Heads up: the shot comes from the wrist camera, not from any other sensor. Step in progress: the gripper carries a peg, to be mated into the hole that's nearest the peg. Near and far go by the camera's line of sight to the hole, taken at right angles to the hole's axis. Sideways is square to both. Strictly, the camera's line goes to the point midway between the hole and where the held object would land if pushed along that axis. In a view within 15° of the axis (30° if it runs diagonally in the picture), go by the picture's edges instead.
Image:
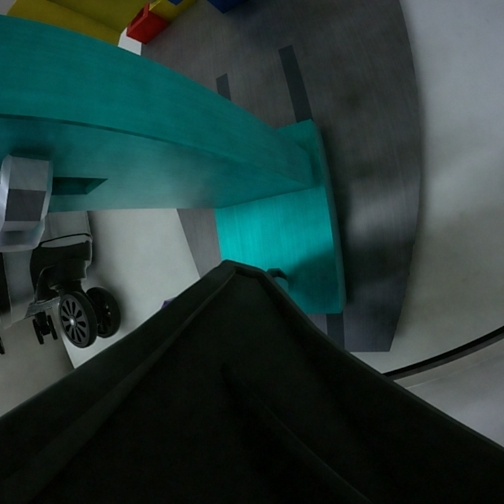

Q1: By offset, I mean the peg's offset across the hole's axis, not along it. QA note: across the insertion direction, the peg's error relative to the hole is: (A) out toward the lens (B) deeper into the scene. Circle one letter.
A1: A
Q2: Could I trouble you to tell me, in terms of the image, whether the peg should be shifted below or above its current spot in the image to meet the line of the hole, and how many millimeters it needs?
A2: Above, 2.4 mm
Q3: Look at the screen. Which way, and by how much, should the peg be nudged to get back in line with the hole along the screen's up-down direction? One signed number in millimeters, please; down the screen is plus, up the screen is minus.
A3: -2.4 mm
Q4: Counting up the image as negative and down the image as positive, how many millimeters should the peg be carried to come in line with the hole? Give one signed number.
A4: -2.4 mm
